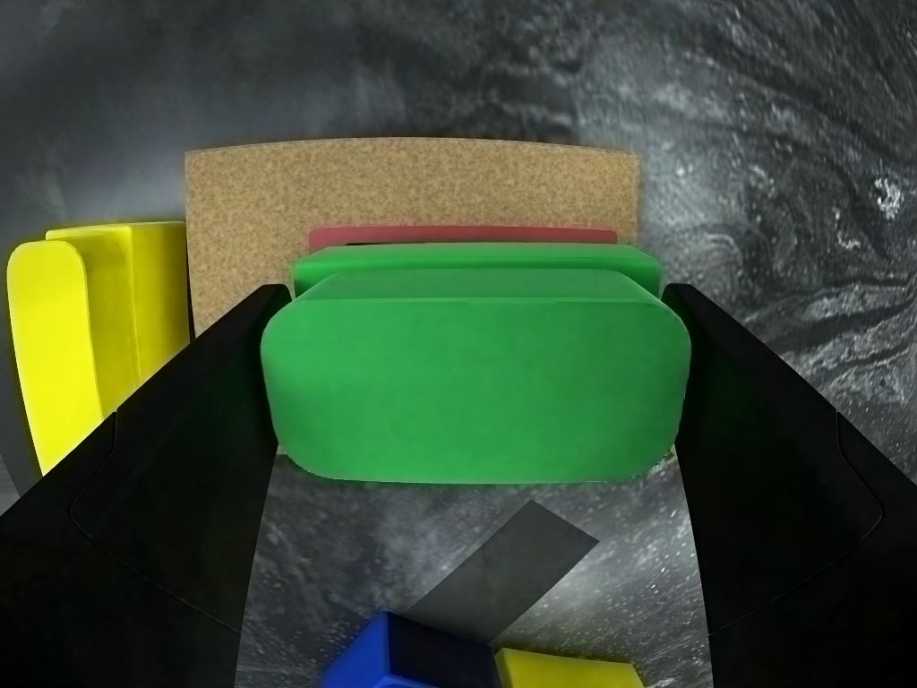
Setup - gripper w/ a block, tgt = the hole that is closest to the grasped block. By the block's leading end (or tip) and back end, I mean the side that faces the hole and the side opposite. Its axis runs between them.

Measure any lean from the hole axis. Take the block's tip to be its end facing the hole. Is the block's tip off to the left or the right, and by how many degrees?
The right, 11°

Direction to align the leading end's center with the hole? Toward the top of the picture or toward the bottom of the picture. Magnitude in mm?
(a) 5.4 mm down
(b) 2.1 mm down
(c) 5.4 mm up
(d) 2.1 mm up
b

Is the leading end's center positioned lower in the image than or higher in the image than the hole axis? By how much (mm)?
higher, 2.1 mm

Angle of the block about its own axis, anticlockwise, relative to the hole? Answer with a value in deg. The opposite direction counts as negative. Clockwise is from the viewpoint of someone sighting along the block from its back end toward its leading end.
2

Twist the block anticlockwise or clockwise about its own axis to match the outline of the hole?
clockwise

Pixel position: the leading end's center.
(477, 318)

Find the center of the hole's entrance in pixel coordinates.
(470, 306)

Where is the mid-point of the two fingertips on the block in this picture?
(470, 305)

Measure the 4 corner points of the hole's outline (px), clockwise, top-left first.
(340, 243), (591, 244), (583, 363), (345, 372)

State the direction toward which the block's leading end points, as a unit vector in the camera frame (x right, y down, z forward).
[0.05, -0.34, 0.94]

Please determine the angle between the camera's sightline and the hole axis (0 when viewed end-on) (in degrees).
15 degrees

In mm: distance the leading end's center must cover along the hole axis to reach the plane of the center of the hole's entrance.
Unclear from nearly end-on: roughly 14 to 27 mm. A side view would settle it.

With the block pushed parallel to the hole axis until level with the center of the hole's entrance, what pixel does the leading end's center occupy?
(460, 298)
